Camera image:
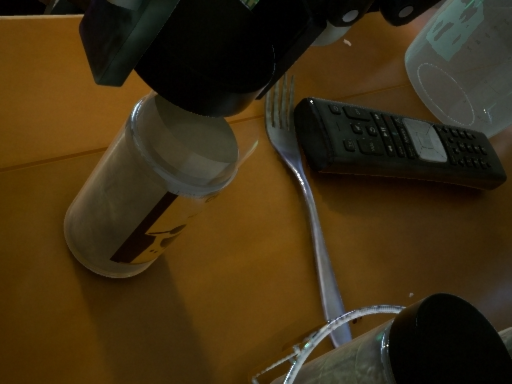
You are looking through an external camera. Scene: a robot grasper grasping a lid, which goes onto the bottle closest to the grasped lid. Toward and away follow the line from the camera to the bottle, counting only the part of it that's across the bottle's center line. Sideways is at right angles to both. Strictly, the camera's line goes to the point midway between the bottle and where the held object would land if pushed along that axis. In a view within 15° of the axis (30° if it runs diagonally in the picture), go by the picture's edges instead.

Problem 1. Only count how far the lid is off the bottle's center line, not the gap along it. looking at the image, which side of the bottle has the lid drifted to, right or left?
left
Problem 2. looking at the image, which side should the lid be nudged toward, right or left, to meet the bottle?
right
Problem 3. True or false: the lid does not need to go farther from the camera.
False
